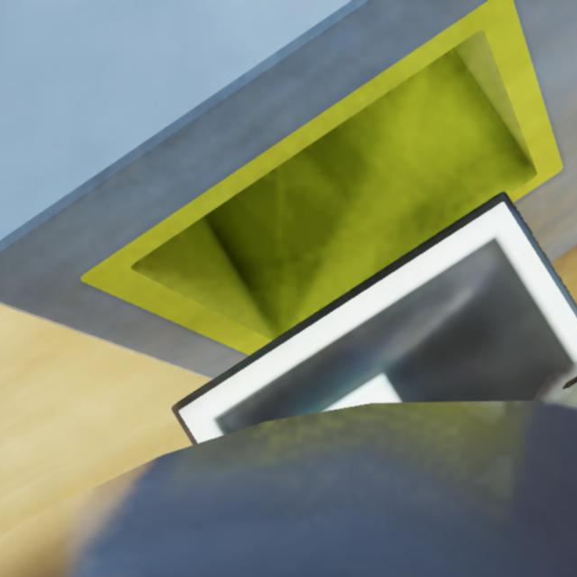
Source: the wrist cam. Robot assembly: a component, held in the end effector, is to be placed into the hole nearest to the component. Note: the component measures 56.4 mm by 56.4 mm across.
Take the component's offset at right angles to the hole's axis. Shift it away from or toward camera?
Toward
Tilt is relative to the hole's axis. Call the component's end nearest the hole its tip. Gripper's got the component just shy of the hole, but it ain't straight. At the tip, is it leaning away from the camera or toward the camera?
Toward
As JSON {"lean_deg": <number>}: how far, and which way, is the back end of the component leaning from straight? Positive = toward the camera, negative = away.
{"lean_deg": -8}
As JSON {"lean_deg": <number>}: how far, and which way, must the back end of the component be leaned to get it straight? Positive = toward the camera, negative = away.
{"lean_deg": 8}
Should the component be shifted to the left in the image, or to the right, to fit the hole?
It should be shifted to the right.
